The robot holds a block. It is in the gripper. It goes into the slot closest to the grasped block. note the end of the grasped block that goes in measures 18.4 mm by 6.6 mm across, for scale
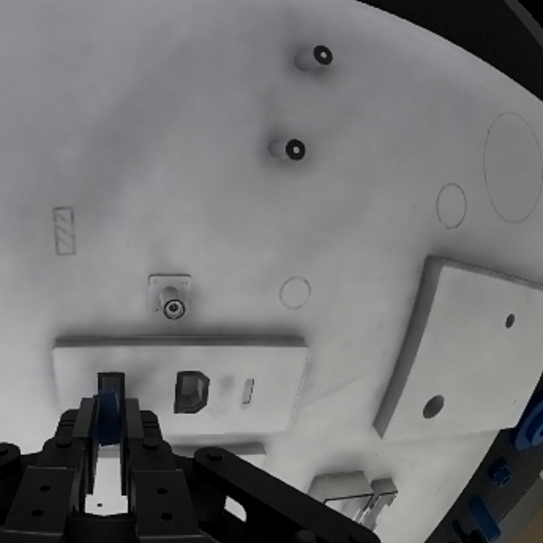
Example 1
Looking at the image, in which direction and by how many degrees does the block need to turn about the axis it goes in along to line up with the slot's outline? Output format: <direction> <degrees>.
clockwise 11
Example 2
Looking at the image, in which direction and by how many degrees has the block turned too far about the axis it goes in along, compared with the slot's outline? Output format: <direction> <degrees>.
counterclockwise 11
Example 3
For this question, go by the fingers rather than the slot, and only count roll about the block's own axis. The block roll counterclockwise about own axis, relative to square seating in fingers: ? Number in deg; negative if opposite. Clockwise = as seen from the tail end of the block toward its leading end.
13
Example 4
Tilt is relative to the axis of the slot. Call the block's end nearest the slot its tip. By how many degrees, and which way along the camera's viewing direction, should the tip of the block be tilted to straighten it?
15° toward the camera
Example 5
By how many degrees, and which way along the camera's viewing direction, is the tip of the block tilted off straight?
15° away from the camera
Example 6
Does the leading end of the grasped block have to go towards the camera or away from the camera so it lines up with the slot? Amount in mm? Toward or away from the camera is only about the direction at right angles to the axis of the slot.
Towards, 0.1 mm
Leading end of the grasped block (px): (110, 407)
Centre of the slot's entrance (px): (111, 394)
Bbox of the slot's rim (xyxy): [102, 376, 119, 411]
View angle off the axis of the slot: 35°
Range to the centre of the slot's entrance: 18.1 cm
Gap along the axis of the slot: 9.9 mm
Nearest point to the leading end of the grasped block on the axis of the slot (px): (111, 407)
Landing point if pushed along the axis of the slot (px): (110, 394)
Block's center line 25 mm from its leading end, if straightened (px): (108, 446)
